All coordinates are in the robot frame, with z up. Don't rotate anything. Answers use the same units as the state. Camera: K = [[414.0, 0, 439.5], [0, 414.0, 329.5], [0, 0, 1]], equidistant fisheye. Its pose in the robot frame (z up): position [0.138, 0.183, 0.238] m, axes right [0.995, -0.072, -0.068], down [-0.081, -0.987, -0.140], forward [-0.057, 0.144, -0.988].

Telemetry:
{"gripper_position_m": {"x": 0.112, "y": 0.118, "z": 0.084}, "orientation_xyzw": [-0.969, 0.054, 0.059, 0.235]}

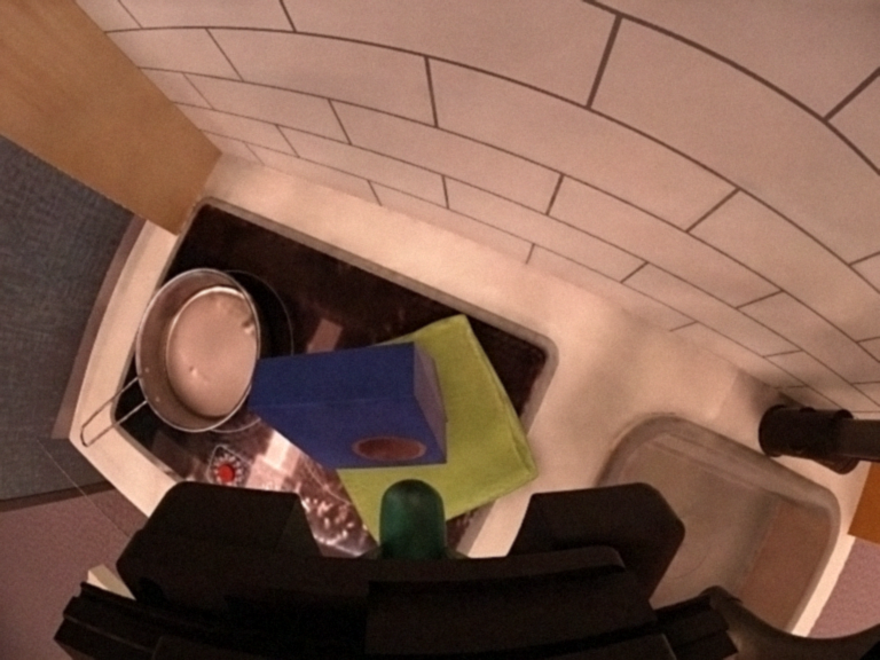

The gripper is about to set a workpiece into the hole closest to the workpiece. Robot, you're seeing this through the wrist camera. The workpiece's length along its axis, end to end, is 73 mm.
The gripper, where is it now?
{"x": 0.112, "y": 0.118, "z": 0.084}
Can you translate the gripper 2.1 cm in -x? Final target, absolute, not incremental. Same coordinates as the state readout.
{"x": 0.091, "y": 0.118, "z": 0.084}
